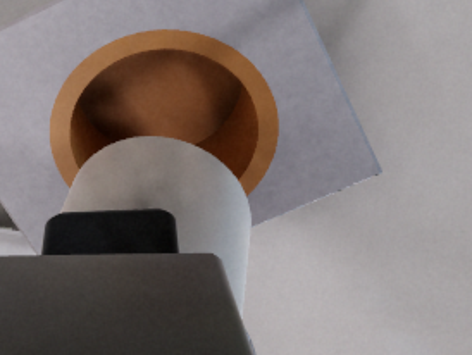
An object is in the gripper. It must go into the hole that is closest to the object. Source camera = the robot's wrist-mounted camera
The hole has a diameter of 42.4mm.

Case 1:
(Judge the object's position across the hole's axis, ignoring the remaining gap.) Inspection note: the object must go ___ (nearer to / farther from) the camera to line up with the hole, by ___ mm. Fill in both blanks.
Nearer to, 7 mm
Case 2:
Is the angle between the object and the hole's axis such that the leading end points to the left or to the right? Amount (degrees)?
right, 11°
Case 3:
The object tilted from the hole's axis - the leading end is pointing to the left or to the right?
right
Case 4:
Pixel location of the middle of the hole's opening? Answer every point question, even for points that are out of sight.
(164, 134)
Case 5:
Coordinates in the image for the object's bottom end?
(159, 213)
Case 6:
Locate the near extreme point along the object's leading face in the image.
(152, 133)
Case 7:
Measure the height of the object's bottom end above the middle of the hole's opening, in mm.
20 mm
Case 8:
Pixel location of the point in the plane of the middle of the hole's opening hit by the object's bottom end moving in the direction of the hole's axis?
(155, 163)
